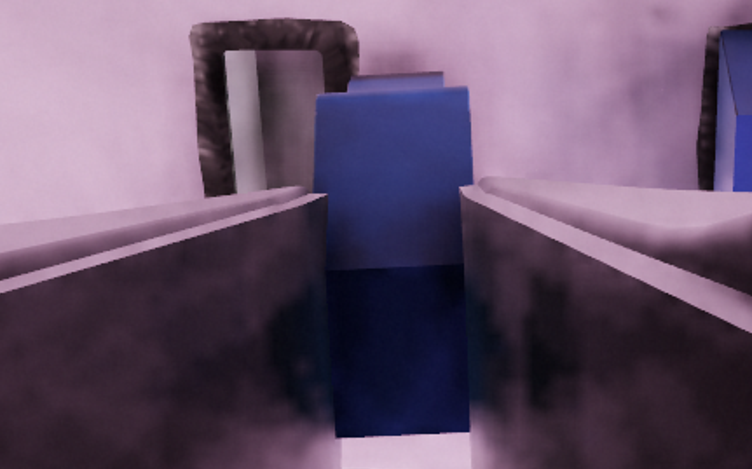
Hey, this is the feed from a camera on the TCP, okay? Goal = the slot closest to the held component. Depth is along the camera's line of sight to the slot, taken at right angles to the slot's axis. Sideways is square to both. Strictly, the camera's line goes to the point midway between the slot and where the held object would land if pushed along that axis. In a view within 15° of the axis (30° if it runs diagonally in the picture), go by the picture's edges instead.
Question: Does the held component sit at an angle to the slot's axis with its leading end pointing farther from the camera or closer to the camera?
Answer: Farther
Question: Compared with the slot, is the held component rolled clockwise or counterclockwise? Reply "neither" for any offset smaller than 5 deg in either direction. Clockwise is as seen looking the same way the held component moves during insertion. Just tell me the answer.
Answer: neither
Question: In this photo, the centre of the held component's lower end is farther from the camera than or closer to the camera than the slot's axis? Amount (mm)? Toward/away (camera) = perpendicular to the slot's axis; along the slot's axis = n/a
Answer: Closer, 4 mm
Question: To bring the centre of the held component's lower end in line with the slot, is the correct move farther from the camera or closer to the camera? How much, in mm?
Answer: Farther, 4 mm
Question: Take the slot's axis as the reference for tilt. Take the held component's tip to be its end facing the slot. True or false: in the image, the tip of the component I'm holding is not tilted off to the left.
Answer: False
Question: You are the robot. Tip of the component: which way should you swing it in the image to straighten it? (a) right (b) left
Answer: a
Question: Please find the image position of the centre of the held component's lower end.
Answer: [404, 202]
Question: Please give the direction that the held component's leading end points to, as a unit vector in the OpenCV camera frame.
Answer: [0.02, -0.26, 0.96]
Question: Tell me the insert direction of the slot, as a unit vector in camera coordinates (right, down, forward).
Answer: [0.13, -0.38, 0.92]
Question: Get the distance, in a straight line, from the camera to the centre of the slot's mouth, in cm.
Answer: 11.6 cm
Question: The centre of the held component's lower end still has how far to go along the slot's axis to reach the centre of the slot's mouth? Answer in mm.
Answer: 4 mm
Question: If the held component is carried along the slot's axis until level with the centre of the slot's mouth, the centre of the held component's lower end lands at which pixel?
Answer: [411, 178]
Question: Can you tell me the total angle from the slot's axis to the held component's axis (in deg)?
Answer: 10 deg
